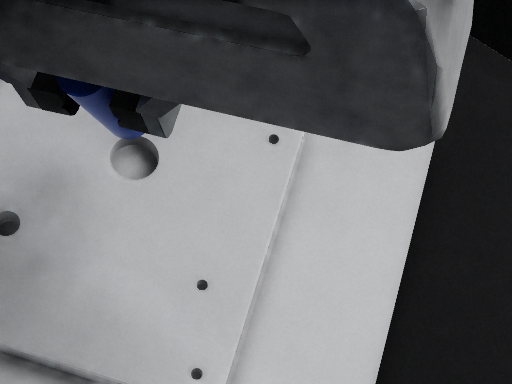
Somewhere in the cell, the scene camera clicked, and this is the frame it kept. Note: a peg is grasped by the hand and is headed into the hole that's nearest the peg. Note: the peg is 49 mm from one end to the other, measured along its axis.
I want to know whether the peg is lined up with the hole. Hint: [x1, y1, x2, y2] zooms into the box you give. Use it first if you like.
[20, 20, 210, 210]
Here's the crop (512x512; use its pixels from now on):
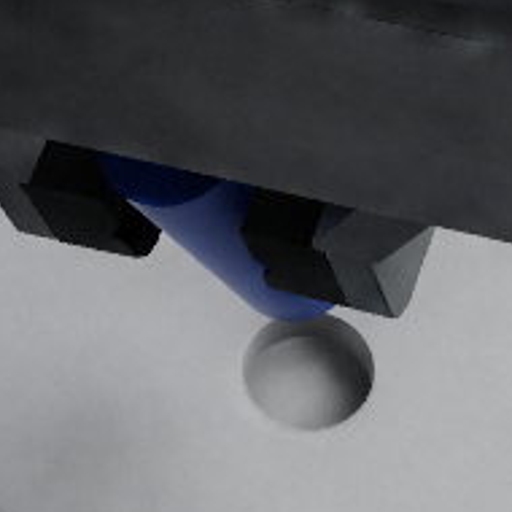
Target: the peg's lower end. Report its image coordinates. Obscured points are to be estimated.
[296, 257]
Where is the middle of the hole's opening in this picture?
[307, 370]
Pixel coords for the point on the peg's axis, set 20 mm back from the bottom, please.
[248, 210]
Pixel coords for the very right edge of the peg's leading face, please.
[362, 252]
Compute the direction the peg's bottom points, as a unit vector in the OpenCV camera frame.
[0.15, 0.19, 0.97]
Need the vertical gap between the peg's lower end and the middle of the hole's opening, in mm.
34
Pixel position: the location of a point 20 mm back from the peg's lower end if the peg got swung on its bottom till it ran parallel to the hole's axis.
[295, 174]
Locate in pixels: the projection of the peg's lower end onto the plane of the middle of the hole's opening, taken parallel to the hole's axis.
[299, 379]
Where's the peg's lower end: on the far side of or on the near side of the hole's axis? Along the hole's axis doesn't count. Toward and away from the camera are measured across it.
near side
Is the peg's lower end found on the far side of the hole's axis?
no
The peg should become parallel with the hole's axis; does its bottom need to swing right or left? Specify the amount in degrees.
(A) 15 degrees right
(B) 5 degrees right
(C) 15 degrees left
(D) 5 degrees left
C
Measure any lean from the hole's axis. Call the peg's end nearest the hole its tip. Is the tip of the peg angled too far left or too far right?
Too far right
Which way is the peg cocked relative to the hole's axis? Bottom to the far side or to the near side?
far side
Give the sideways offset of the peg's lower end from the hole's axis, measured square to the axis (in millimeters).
2
